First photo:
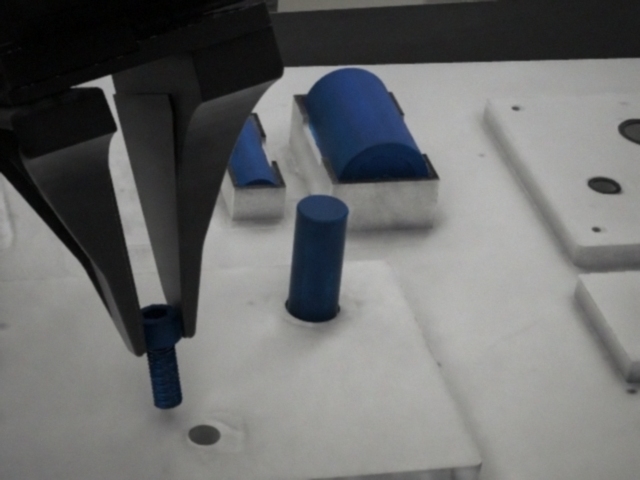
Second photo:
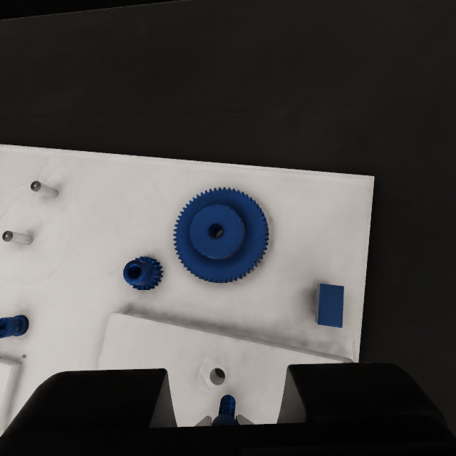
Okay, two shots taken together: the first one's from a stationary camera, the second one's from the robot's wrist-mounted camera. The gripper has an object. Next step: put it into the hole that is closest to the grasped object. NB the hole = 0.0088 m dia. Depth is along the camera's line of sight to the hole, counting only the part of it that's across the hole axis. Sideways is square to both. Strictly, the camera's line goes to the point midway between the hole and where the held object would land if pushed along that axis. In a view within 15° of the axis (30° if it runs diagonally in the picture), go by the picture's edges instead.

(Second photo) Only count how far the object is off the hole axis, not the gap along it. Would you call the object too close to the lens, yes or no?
No
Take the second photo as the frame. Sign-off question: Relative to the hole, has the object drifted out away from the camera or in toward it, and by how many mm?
Out away from the camera, 5.3 mm
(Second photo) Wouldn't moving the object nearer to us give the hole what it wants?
Yes
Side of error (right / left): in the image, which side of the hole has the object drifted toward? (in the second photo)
Right
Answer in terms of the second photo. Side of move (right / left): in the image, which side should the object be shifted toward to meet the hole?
Left
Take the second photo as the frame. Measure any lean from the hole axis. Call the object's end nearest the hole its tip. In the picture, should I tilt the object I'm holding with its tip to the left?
No
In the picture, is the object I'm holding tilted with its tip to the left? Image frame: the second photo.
Yes
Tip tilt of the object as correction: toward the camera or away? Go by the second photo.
As correction, the tip should be tilted 7° away from the camera.
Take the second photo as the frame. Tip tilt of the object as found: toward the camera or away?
As found, the tip is tilted 7° toward the camera.
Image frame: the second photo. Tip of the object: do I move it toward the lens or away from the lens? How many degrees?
Away from the lens, 7°
